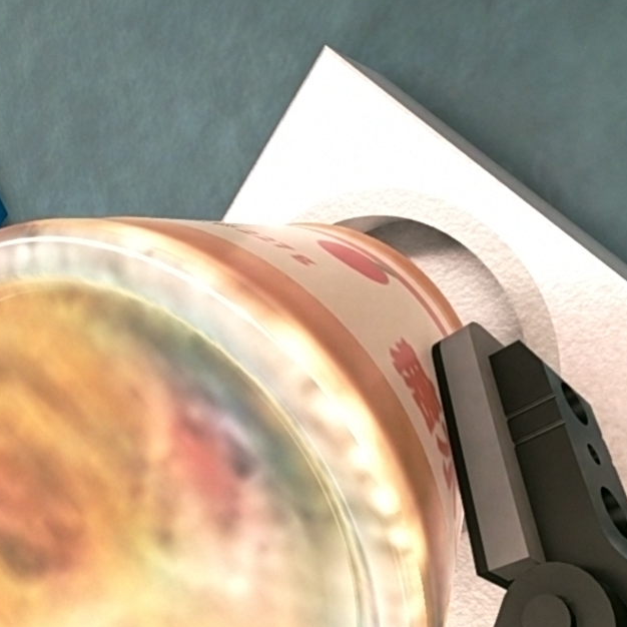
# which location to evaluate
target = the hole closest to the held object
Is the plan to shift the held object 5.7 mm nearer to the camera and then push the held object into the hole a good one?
Not yet. That move goes the wrong way. Swing the held object's back end 9.5° toward the top of the picture and 2.8° further from the camera, pivoting on its leading end. Move the held object 5.7 mm further from the camera. Then slide it straight in.

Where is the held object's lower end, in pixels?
(313, 390)

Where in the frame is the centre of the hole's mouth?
(372, 369)

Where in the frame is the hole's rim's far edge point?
(259, 410)

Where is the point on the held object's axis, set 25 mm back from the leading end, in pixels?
(258, 433)

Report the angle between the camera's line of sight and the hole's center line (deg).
27.4

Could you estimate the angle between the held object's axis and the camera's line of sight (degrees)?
31.4

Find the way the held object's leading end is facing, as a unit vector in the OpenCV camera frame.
[0.42, -0.26, 0.87]

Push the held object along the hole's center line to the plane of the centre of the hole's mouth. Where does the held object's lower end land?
(389, 363)
